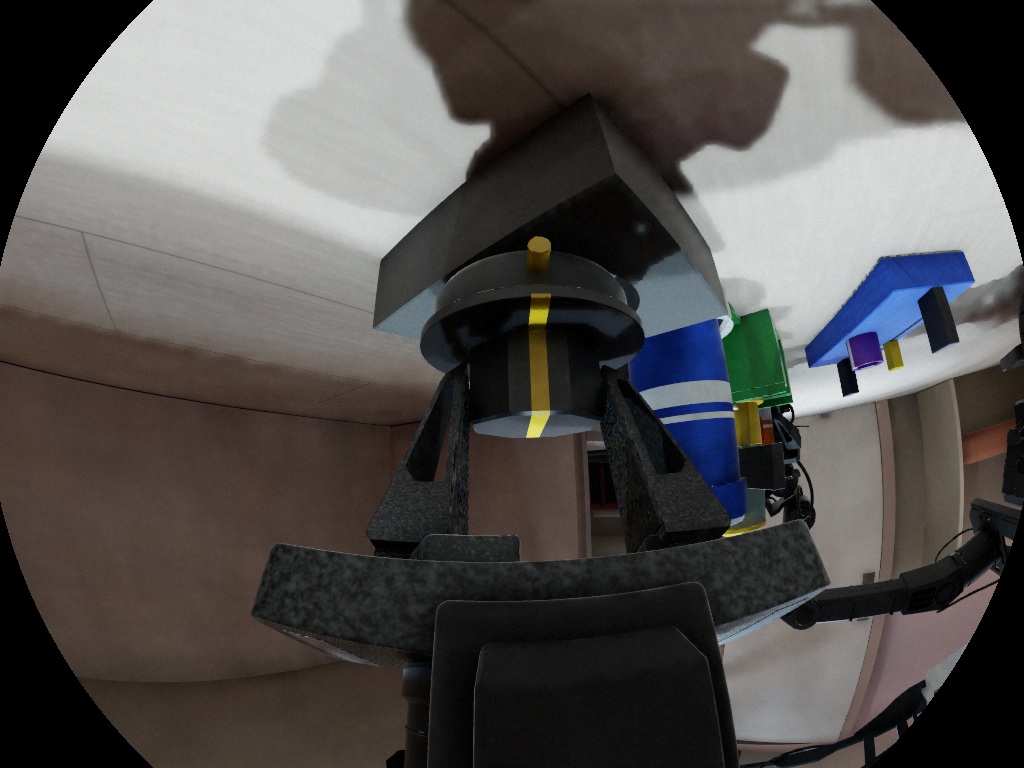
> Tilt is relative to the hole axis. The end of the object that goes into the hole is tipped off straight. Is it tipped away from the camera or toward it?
away
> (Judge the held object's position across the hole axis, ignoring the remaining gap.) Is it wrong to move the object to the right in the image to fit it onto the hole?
No
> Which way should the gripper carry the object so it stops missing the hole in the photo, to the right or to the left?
It should carry it to the right.
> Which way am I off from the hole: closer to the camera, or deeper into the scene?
Closer to the camera.
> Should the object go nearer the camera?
No
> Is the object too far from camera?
No
